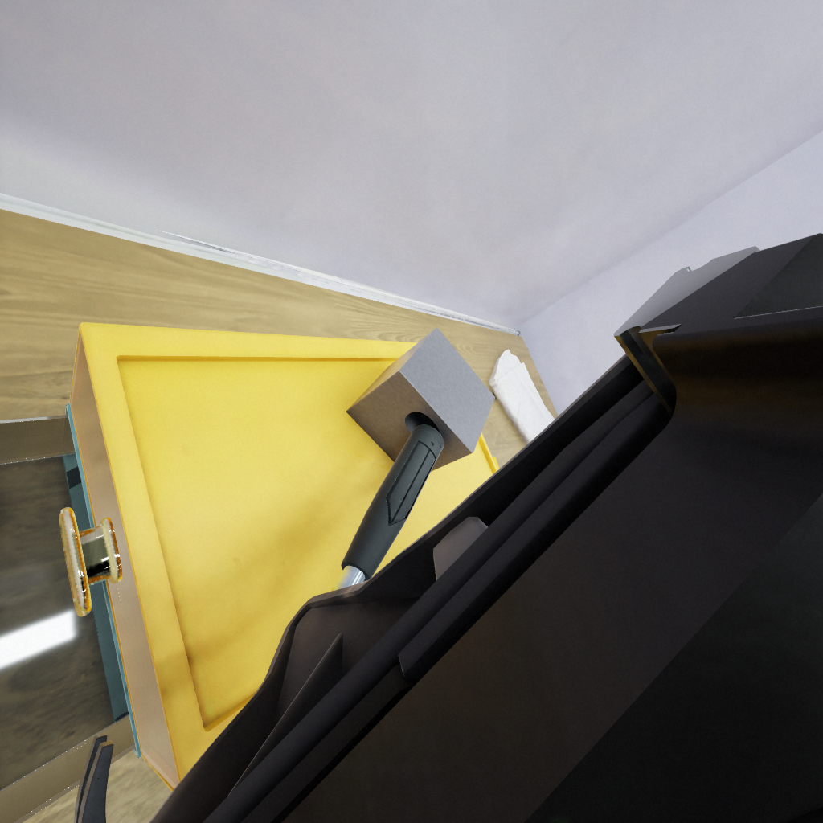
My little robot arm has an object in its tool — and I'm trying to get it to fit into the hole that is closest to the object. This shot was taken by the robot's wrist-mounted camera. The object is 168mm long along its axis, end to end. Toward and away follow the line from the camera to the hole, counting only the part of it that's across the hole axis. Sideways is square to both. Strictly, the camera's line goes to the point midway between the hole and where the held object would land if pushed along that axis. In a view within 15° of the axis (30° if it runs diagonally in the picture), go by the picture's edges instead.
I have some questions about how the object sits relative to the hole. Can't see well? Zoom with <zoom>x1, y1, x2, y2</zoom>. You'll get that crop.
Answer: <zoom>350, 400, 490, 540</zoom>
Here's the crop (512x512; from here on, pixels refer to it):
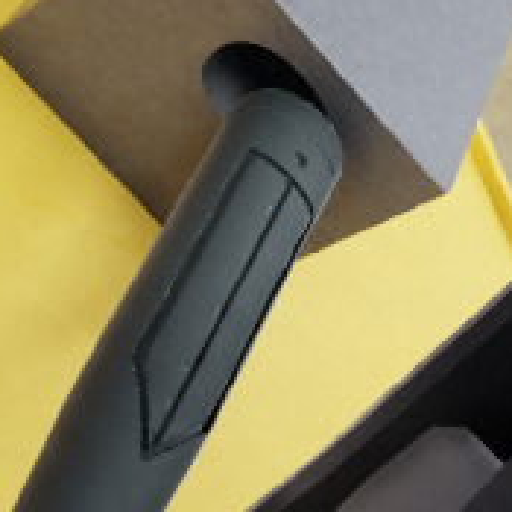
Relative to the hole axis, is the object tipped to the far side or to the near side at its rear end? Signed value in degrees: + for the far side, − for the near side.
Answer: 0
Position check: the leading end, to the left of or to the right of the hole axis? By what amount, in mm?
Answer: 5.6 mm right
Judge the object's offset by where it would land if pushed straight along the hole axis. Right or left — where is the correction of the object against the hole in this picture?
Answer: Left
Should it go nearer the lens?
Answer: Yes
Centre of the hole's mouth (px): (264, 101)
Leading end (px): (292, 130)
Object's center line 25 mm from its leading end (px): (229, 244)
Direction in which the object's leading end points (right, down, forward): [0.37, -0.55, 0.75]
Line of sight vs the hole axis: 43 degrees
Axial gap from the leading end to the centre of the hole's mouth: 0.8 mm
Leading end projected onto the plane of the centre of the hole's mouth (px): (293, 127)
